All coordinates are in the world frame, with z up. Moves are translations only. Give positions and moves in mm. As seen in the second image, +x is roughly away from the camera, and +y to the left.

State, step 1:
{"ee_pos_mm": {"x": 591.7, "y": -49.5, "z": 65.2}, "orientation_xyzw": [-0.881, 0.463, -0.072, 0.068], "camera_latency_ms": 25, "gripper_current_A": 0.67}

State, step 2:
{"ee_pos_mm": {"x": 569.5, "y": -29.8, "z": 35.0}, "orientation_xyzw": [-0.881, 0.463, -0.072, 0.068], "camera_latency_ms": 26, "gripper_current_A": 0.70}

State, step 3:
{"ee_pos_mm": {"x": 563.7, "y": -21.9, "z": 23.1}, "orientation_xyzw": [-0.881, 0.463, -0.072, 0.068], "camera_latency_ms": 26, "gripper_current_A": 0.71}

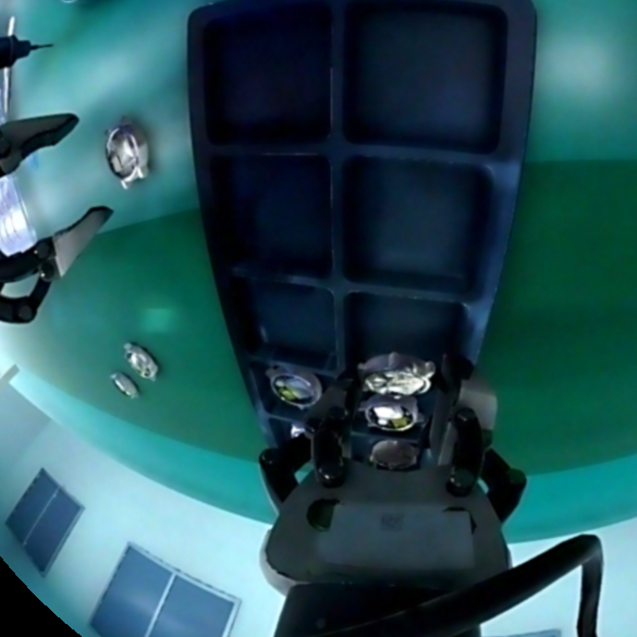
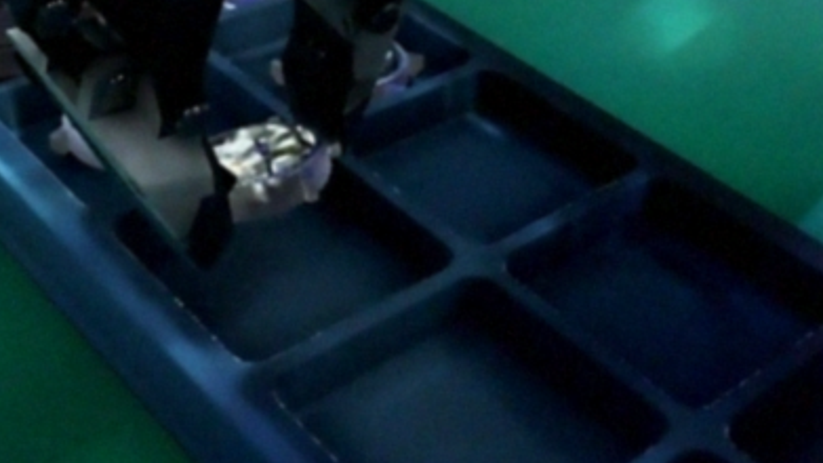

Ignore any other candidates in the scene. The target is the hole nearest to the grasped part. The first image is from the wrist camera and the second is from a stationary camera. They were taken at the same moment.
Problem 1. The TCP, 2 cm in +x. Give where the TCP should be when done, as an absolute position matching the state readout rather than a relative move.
{"x": 583.7, "y": -21.9, "z": 23.1}
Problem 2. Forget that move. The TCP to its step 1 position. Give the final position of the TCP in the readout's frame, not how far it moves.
{"x": 591.7, "y": -49.5, "z": 65.2}
